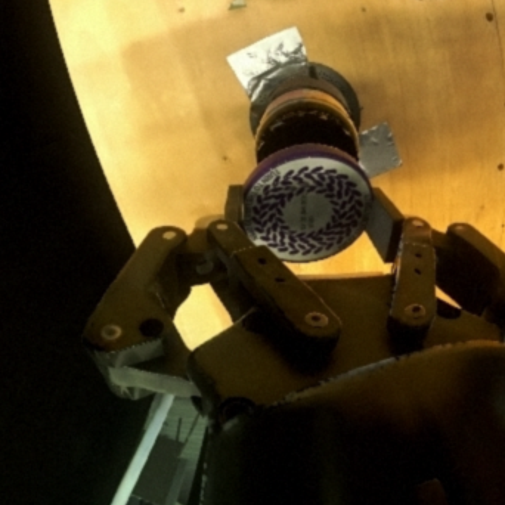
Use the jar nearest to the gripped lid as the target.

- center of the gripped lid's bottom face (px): [305, 203]
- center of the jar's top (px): [307, 167]
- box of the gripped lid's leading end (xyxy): [239, 143, 368, 250]
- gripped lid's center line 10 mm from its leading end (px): [308, 215]
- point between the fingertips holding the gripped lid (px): [303, 200]
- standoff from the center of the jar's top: 31.3 mm
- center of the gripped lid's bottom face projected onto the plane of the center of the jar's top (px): [304, 178]
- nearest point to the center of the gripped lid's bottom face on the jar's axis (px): [308, 190]

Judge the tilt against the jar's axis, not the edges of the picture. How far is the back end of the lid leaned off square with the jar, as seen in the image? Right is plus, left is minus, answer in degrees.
8°

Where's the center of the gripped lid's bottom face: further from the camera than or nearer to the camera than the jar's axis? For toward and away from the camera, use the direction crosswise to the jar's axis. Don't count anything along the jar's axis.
further

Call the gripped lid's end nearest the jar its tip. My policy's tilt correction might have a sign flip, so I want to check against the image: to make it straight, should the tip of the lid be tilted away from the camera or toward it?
The tip should be tilted away from the camera.
